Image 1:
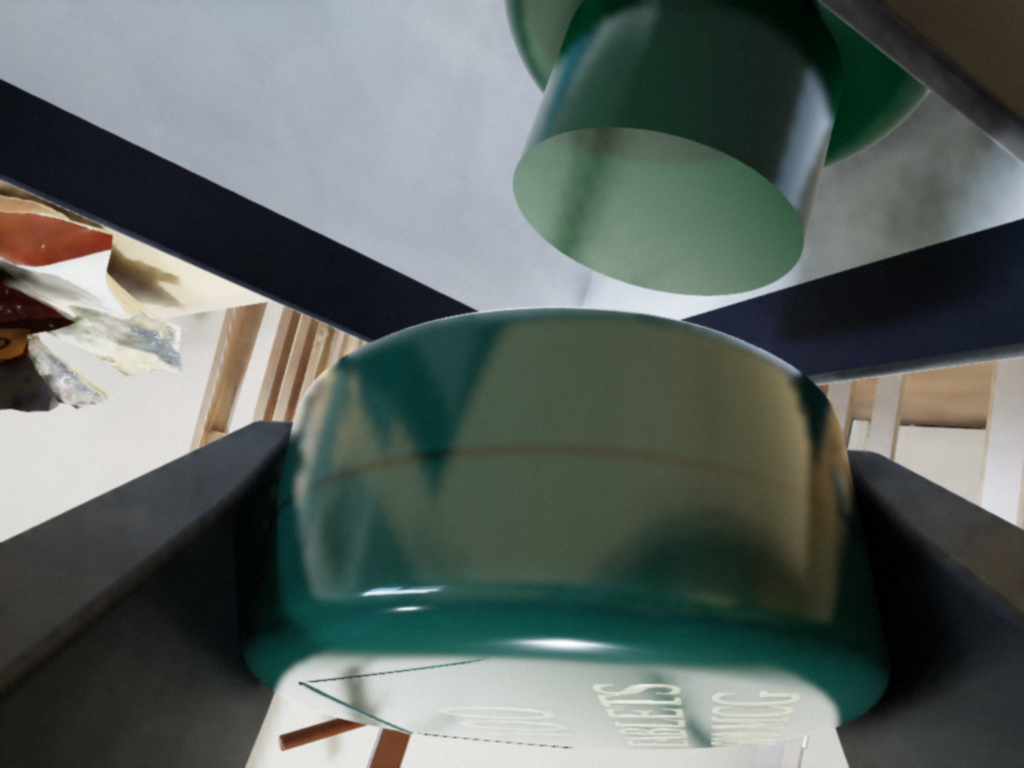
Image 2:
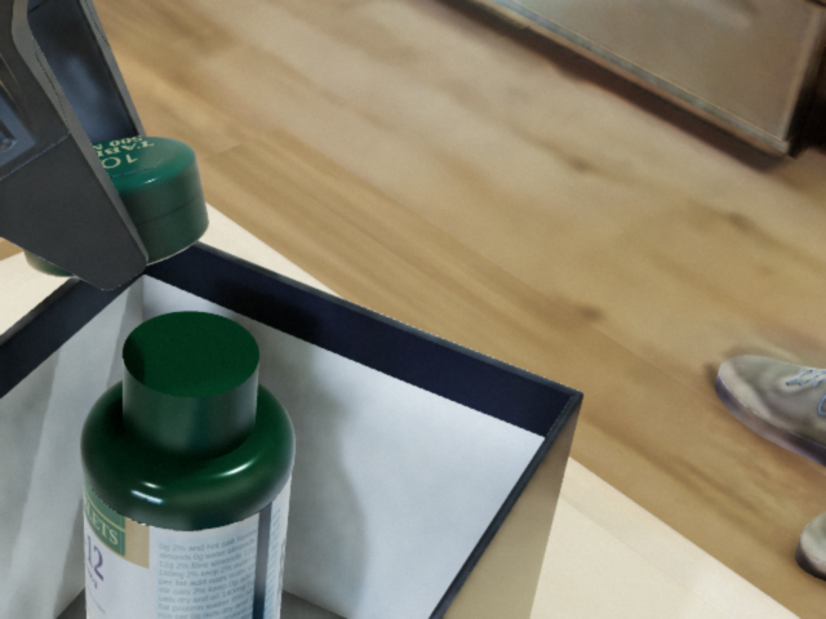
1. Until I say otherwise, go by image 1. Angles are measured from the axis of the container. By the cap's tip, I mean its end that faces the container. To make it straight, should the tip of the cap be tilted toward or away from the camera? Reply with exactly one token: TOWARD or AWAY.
TOWARD
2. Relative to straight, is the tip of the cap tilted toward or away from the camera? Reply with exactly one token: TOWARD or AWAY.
AWAY
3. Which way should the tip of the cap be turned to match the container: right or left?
Right
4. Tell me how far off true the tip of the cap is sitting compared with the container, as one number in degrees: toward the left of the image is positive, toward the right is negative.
15°
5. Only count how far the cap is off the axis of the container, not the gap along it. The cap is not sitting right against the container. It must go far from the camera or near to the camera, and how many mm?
Far from the camera, by 16.0 mm.
